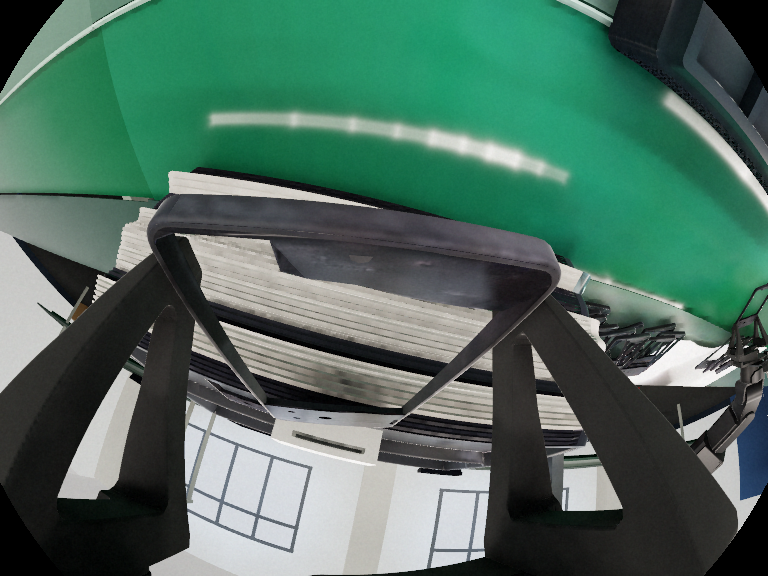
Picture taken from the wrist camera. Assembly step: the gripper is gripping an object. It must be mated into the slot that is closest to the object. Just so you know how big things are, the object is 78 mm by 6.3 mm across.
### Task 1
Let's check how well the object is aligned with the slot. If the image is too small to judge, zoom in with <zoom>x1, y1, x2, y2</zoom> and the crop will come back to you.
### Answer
<zoom>120, 130, 510, 520</zoom>
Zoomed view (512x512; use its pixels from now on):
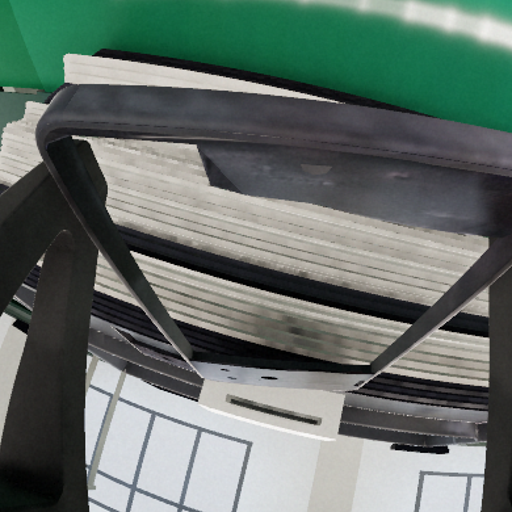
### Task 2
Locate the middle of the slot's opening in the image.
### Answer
(273, 410)
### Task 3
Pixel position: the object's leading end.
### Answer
(279, 382)
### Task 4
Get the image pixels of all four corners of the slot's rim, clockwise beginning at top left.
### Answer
(227, 393), (322, 417), (320, 426), (224, 401)
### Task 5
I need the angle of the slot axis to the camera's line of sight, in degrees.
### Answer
5 degrees
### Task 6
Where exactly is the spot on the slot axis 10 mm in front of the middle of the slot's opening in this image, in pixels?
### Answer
(273, 409)
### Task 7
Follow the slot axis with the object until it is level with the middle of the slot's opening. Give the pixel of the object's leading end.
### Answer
(276, 406)
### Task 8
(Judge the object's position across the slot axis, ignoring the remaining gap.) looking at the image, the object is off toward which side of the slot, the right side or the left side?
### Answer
the right side
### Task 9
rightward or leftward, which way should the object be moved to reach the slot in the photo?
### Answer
leftward
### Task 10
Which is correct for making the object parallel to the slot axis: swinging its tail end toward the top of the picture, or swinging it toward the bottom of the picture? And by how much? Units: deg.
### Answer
0 degrees
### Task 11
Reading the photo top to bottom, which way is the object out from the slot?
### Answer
Toward the top
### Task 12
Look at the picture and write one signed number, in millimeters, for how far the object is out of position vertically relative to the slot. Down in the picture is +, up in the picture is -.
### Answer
-4.2 mm
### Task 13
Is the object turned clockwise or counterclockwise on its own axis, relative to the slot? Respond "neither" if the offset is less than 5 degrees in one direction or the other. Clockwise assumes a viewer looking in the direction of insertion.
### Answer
Counterclockwise
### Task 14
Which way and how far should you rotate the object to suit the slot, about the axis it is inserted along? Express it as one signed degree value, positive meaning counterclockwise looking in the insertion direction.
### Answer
-11°
